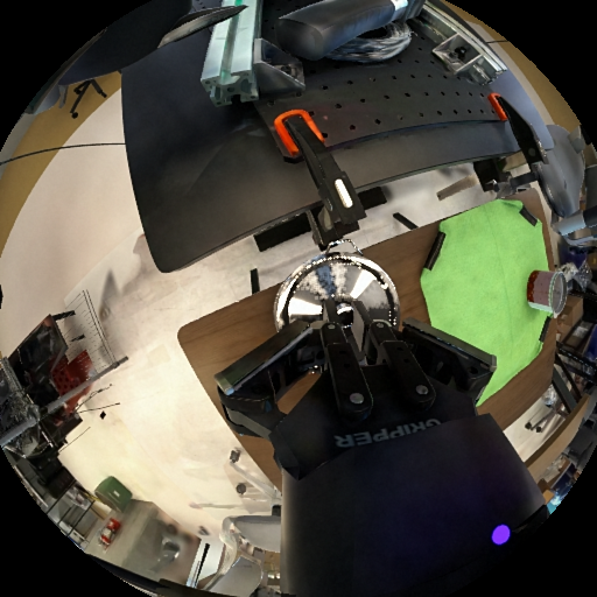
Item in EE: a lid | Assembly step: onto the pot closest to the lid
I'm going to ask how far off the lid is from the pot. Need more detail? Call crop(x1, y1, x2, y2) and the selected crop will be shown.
crop(160, 190, 400, 430)
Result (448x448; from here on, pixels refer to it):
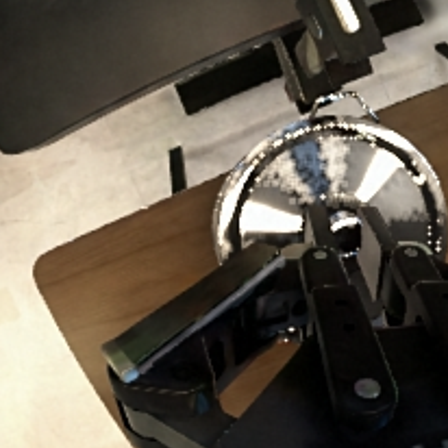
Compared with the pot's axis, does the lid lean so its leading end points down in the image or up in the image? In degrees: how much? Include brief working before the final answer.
Leading end at [338, 233]
10 mm back along its center line: [342, 234]
If it were straight, that would be at [342, 238]
The difference has a component of 4.6 px up in the image
At about 2.49 px/mm, that's 4.6 / 2.49 = 1.8 mm
Its back end leans asin(1.8 / 10) = 10° that way, so its leading end points down in the image
Answer: down, 10°
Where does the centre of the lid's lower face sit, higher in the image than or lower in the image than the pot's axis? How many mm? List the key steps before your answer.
Leading end at [338, 233], pot at [309, 229]
Gap along the axis ≈ 41.1 mm
Pushed straight on, it lands at [324, 215]
Its miss has a component of 14.6 px up in the image
Scale that way ≈ 1.93 px/mm
Offset = 14.6 / 1.93 = 7.6 mm
Answer: higher, 7.6 mm
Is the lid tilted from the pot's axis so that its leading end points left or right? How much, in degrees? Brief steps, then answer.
Leading end at [338, 233]
10 mm back along its center line: [342, 234]
If it were straight, that would be at [342, 238]
The difference has a component of 0.0 px right
At about 2.5 px/mm, that's 0.0 / 2.5 = 0.0 mm
Its back end leans asin(0.0 / 10) = 0° that way
Answer: 0°
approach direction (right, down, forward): [0.01, -0.15, 0.99]
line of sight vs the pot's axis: 14°
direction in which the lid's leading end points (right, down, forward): [0.01, 0.03, 1.00]
